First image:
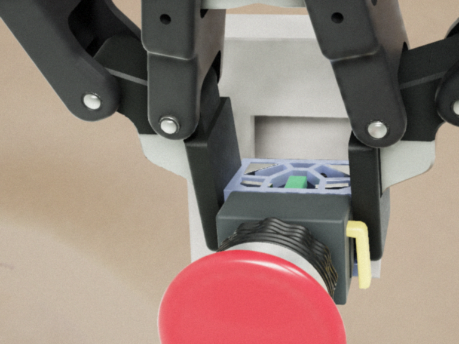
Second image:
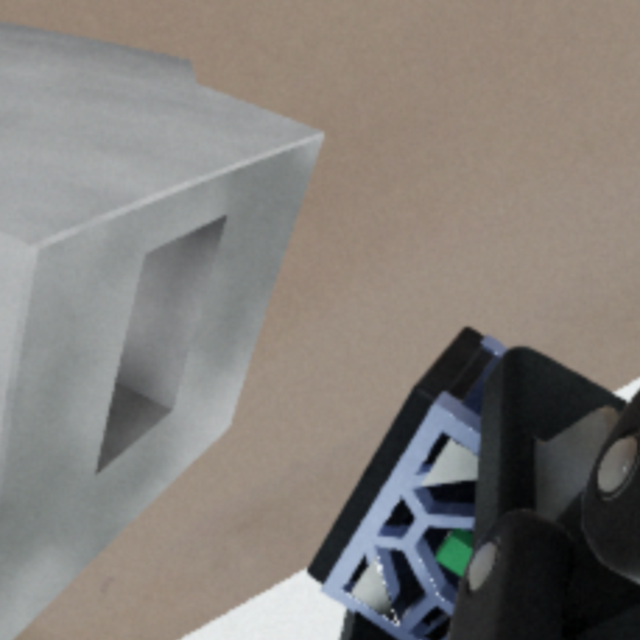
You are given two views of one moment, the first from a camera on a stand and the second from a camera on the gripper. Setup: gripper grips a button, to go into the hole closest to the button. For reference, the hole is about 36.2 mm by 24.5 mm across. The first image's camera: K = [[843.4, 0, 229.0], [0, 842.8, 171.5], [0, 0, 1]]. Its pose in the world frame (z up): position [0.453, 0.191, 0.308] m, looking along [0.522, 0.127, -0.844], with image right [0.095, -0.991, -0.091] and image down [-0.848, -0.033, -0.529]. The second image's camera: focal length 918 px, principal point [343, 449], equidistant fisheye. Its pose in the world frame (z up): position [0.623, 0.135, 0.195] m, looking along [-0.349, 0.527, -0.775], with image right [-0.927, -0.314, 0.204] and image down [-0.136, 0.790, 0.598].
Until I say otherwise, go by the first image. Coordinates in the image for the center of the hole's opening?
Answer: [306, 151]
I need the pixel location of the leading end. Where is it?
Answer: [307, 193]
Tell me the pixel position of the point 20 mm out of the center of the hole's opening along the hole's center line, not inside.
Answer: [302, 178]
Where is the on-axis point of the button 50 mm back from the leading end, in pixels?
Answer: [273, 279]
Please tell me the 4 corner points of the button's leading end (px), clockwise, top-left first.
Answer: [245, 157], [369, 159], [370, 230], [250, 225]
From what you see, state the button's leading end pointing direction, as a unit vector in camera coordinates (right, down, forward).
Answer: [0.24, -0.38, 0.89]
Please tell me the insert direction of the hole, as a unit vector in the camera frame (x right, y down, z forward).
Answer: [0.13, -0.43, 0.89]
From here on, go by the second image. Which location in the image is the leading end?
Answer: [384, 449]
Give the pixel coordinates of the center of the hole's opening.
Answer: [160, 342]
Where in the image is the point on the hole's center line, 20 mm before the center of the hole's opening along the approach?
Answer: [280, 400]
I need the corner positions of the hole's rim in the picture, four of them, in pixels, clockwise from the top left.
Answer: [145, 254], [228, 213], [173, 410], [95, 475]
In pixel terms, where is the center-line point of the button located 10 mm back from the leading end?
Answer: [446, 490]
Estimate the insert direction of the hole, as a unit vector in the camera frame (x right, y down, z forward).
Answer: [-0.89, -0.44, 0.12]
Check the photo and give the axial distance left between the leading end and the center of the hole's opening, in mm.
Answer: 36.8 mm
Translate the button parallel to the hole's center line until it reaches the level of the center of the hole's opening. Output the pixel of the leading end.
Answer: [152, 337]
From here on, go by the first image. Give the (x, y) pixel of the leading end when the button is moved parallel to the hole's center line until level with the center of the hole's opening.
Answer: [312, 142]
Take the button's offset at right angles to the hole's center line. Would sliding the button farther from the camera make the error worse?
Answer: No
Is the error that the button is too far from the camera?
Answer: No
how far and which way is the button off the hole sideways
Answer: 1.9 mm right
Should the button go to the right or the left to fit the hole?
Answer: It should go to the left.
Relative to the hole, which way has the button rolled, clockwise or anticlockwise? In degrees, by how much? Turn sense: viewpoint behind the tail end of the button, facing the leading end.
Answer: anticlockwise, 4°
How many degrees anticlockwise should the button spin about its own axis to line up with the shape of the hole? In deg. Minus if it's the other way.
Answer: -4
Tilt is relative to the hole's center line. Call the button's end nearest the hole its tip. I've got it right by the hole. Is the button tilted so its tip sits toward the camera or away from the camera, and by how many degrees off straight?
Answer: Tip away from the camera, 3°
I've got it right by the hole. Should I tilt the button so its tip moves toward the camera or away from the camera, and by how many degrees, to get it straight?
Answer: Tip toward the camera, 3°
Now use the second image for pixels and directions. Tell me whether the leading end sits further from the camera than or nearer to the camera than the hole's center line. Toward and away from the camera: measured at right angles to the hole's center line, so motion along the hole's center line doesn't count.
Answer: nearer
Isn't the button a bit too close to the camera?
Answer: Yes
